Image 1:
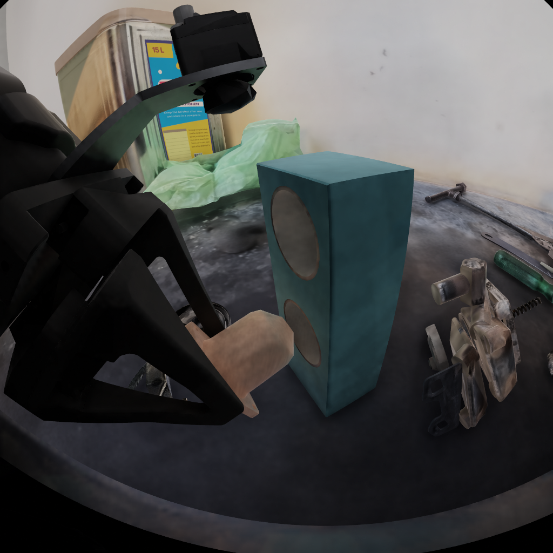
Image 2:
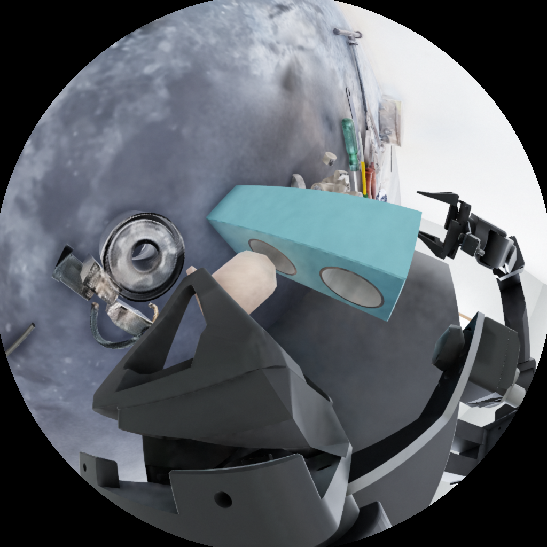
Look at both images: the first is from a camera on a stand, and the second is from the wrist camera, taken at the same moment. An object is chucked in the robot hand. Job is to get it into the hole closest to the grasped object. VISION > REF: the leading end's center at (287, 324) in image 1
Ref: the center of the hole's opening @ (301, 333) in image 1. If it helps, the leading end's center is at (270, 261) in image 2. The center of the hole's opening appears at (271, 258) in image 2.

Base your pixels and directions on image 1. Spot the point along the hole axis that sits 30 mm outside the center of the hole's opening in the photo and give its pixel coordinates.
(243, 359)
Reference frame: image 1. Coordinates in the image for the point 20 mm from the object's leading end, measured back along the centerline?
(253, 348)
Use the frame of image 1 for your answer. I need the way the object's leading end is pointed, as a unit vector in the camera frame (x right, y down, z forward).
[0.81, -0.58, 0.10]
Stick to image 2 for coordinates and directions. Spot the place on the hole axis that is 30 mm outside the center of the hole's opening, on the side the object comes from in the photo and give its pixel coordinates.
(243, 297)
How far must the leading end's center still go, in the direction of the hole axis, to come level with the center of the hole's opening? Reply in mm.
4.2 mm
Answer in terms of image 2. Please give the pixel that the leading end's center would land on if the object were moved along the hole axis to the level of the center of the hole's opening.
(274, 255)
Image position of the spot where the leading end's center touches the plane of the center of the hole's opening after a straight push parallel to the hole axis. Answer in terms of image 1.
(295, 321)
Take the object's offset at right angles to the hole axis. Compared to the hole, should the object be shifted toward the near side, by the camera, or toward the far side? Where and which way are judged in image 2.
Toward the far side, 6.6 mm.
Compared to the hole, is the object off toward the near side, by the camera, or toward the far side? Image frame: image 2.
Toward the near side, 6.6 mm.
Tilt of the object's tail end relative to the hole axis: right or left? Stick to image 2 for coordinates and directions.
left
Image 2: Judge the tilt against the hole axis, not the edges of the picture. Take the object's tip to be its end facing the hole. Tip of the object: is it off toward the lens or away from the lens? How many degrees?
Toward the lens, 12°
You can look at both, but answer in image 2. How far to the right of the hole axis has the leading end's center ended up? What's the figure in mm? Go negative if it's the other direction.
0.2
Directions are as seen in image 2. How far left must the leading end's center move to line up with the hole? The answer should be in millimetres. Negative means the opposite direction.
0.2
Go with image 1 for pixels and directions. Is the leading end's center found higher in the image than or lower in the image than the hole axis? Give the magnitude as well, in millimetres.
higher, 6.6 mm
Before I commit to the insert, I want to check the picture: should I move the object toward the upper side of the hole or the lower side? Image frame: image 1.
Move it toward the lower side in the picture.
